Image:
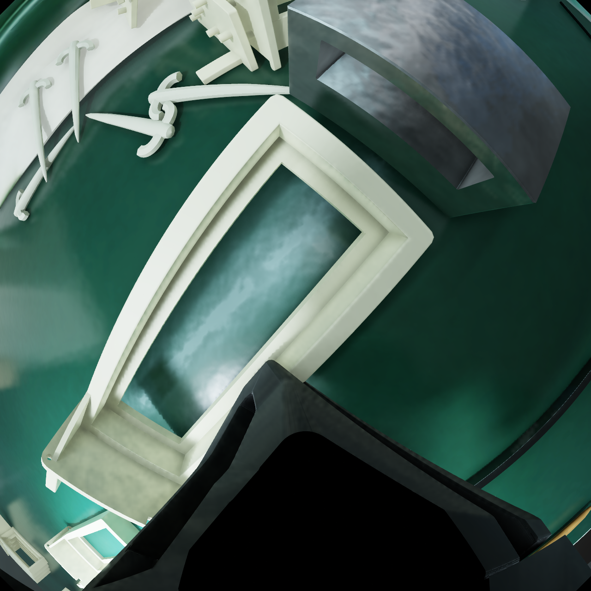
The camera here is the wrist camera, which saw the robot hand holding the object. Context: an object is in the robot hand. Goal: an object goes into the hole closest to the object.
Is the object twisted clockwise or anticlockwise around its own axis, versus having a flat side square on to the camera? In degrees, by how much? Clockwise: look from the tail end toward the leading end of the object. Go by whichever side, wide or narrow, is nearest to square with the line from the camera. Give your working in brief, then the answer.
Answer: Across its leading end, its midline runs from (276, 102) to (421, 232)
Square to the camera, that would run from (277, 107) to (427, 233)
So it's rolled about 8° clockwise
Answer: Clockwise, 8°

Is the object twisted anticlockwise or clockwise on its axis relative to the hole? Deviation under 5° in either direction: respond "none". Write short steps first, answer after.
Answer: Across its leading end, its midline runs from (276, 102) to (421, 232)
Matched to the hole, that would run from (277, 108) to (428, 233)
So it's rolled about 9° clockwise
Answer: Clockwise

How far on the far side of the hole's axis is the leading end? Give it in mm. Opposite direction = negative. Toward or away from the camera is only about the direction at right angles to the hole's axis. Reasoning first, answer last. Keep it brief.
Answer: Leading end at (355, 166), hole at (401, 116)
Gap along the axis ≈ 19.2 mm
Pushed straight in, it lands at (394, 119)
Its miss has a component of 6.3 px further from the camera
Scale that way ≈ 1.96 px/mm
Offset = 6.3 / 1.96 = 3.2 mm
Answer: 3.2

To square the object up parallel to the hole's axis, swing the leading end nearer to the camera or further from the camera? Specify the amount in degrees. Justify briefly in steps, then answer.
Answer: If it were straight, the object would be seen about 68° from end-on
It's seen about 74° from end-on
Its tail end leans 74 - 68 = 6° further from the camera, so its leading end points nearer to the camera
Answer: Further, 6°

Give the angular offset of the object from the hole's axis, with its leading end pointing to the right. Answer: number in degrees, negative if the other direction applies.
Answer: 2

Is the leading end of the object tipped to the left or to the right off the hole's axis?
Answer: Right

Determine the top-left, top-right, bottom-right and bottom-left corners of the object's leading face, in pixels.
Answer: (277, 90), (436, 236), (408, 228), (276, 111)

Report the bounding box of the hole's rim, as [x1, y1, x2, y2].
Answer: [315, 39, 494, 189]

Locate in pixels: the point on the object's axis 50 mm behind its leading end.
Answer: (235, 311)

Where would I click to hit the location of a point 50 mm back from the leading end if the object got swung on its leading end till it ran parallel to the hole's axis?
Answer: (236, 321)
